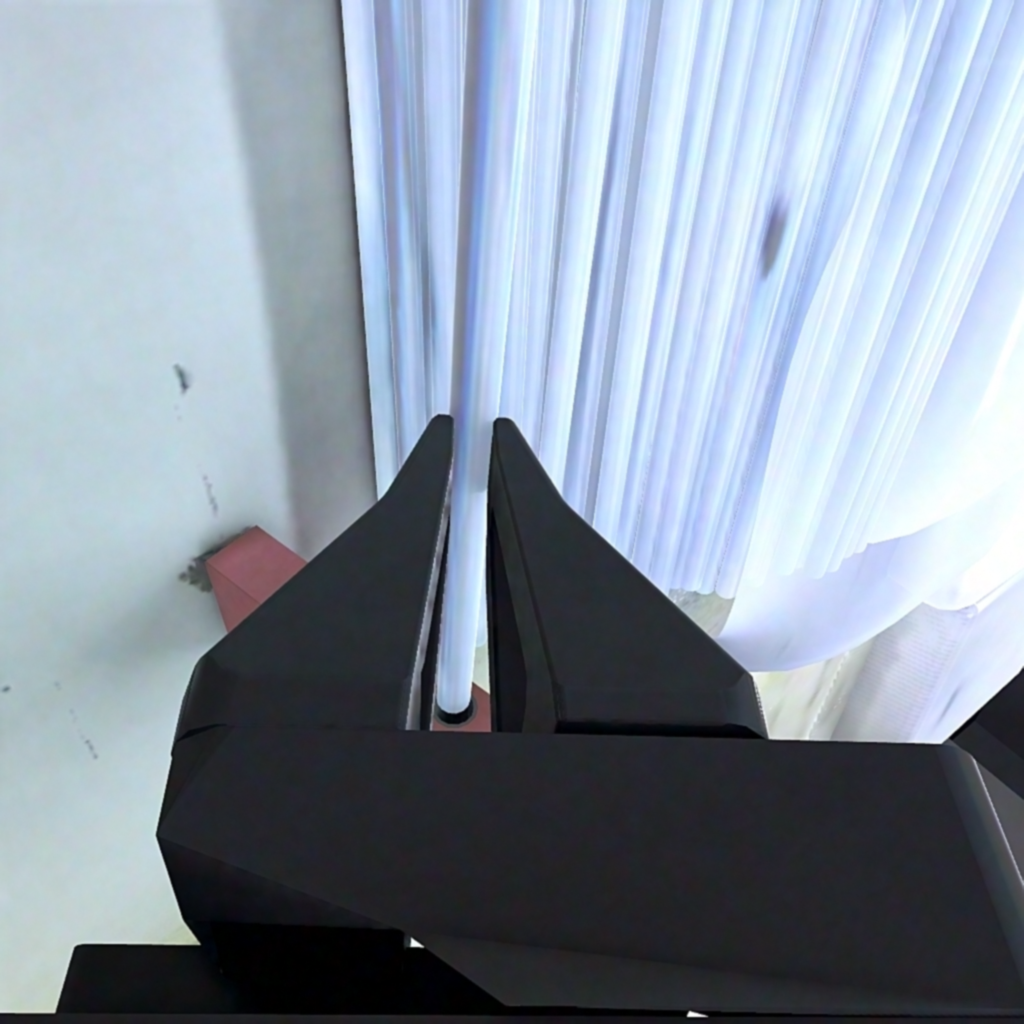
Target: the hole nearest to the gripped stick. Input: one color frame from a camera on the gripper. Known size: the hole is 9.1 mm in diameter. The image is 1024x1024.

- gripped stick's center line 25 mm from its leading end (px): (457, 641)
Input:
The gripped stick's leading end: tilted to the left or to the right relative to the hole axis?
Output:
left
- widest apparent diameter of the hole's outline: 38 px
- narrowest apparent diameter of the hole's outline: 33 px
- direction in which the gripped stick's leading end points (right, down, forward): [-0.08, 0.64, 0.77]
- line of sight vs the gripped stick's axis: 29 degrees
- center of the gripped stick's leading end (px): (453, 699)
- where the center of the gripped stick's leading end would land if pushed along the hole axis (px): (453, 707)
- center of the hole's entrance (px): (454, 707)
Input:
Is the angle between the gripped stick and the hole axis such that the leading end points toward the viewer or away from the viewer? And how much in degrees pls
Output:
5 degrees away
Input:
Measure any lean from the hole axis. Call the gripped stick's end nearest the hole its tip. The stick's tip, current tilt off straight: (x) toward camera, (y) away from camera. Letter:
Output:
y
